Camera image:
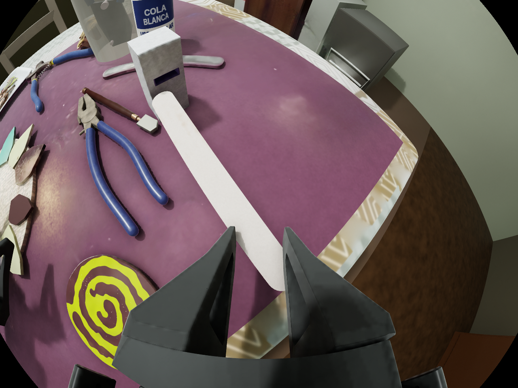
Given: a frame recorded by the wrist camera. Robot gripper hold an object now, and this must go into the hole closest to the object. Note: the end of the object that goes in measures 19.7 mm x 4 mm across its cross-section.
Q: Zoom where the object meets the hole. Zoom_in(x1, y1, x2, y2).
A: zoom_in(100, 40, 200, 140)
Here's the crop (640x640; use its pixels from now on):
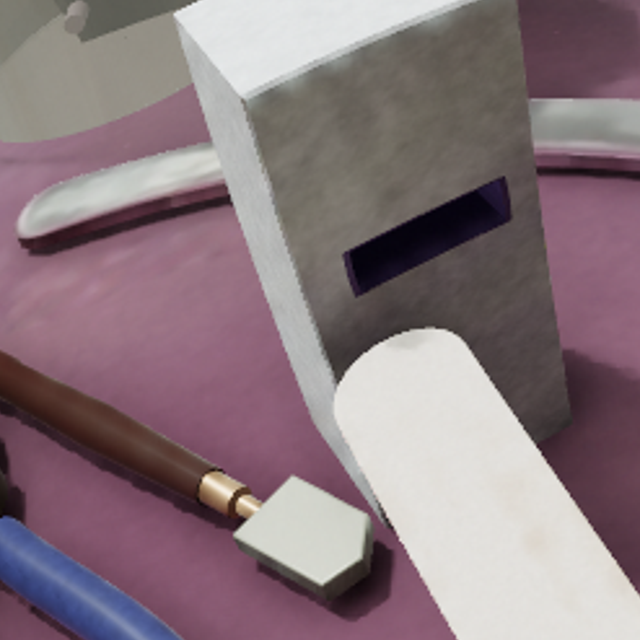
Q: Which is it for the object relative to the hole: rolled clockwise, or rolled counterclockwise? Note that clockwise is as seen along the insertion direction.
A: counterclockwise
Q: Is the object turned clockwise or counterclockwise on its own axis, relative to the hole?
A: counterclockwise
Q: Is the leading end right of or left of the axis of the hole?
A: left
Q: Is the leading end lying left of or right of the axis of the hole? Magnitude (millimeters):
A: 15 mm left
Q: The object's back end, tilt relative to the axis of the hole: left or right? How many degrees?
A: 4 degrees left
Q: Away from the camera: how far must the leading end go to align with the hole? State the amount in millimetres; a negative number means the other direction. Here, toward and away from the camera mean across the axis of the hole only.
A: -2
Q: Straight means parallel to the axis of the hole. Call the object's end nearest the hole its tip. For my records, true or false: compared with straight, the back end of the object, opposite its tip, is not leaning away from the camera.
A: True
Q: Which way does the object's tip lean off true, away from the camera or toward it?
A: Away
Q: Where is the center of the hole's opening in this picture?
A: (429, 235)
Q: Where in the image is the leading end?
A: (382, 352)
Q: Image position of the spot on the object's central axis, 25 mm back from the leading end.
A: (446, 458)
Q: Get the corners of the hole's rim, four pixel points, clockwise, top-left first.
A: (348, 252), (500, 179), (506, 221), (360, 293)
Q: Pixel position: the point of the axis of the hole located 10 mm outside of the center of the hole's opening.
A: (459, 268)
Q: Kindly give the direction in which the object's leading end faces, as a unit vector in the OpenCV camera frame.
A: [-0.58, -0.79, 0.19]
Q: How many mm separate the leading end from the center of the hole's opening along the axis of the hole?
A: 12 mm
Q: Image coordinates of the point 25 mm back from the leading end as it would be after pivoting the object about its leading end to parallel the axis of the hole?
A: (461, 455)
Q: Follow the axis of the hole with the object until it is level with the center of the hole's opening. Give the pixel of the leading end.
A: (350, 311)
